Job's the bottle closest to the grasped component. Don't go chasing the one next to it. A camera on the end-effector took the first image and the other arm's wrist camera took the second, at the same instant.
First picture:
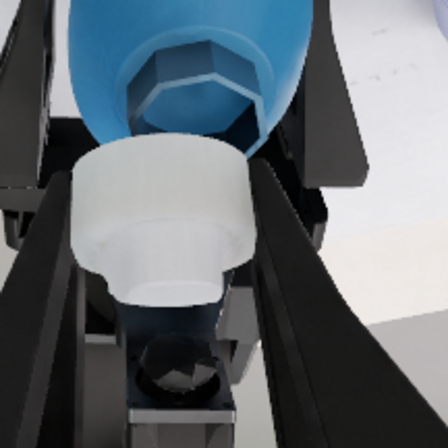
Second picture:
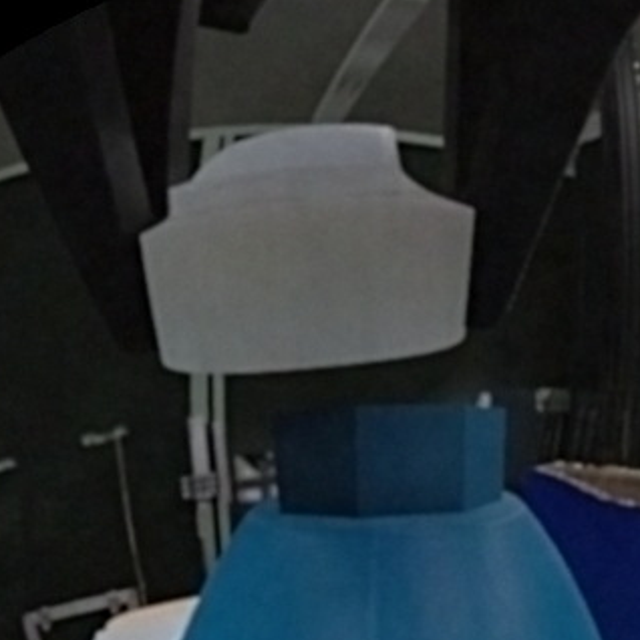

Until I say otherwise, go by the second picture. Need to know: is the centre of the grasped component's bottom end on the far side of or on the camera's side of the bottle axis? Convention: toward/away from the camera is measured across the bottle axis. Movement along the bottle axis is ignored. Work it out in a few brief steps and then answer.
The second picture: leading end at (312, 332), bottle at (383, 407)
The first picture: leading end at (160, 175), bottle at (198, 130)
Let g be the gap along the axis, d the offset away from the second picture's camera, and s the offset to the right in the second picture
s ≈ -7.4 mm
In the second picture it looks 8.9 mm out along the axis: 1.0 g - 0.01 d = 8.9
In the first picture it looks 7.3 mm out along the axis: 0.66 g - 0.75 d + 0.05 s = 7.3
Solving: g = 8.9 mm, d = -2.4 mm
=> camera's side
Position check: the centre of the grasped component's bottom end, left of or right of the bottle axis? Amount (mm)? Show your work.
Leading end at (312, 332), bottle at (383, 407)
Gap along the axis ≈ 8.8 mm
Pushed straight on, it lands at (315, 410)
Its miss has a component of 68.2 px left
Scale that way ≈ 9.18 px/mm
Offset = 68.2 / 9.18 = 7.4 mm
=> left, 7.4 mm
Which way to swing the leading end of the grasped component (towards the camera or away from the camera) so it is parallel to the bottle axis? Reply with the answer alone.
towards
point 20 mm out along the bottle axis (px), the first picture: (207, 211)
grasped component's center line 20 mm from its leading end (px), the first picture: (166, 287)
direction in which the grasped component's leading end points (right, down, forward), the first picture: [-0.02, -0.85, 0.52]
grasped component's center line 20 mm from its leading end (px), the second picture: (307, 156)
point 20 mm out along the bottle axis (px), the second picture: (381, 243)
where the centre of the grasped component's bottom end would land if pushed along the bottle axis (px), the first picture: (158, 142)
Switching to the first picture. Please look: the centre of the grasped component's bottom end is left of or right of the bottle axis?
left
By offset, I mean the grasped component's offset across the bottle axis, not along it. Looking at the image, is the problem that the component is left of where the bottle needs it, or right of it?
It's left of it.
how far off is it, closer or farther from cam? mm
farther, 2.2 mm
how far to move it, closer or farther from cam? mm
closer, 2.2 mm
